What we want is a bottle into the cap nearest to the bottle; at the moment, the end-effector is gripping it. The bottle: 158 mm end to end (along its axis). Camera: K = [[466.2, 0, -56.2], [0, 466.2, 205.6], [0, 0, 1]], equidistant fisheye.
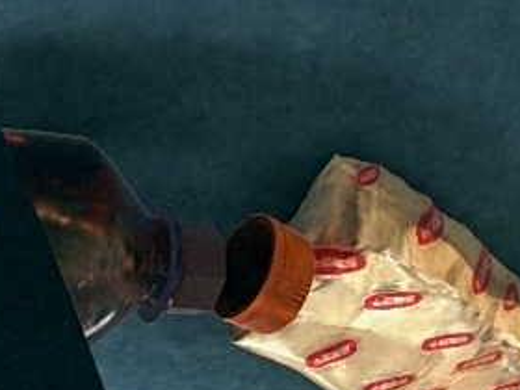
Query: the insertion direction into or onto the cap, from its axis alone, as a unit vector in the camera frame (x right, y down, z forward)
[0.92, 0.38, -0.11]
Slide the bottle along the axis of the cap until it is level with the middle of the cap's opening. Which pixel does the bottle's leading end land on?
(227, 280)
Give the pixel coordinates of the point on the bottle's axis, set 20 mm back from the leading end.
(139, 262)
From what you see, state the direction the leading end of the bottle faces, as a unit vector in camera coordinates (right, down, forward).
[0.99, 0.13, -0.09]
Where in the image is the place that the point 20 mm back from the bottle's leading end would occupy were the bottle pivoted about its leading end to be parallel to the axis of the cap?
(144, 243)
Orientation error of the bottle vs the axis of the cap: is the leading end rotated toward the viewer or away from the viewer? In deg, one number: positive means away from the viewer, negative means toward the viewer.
3
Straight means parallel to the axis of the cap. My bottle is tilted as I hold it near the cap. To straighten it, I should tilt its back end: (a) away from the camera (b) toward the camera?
a
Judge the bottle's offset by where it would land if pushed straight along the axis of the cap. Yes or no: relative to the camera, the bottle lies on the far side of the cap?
Yes
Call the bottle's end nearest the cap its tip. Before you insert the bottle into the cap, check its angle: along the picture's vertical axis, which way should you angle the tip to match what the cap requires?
Down
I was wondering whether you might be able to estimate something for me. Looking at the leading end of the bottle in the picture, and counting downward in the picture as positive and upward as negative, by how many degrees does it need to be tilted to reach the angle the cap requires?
+15°
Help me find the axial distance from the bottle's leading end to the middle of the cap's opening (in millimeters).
8.4
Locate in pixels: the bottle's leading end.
(204, 270)
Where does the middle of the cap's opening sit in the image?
(241, 265)
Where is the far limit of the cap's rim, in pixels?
(221, 257)
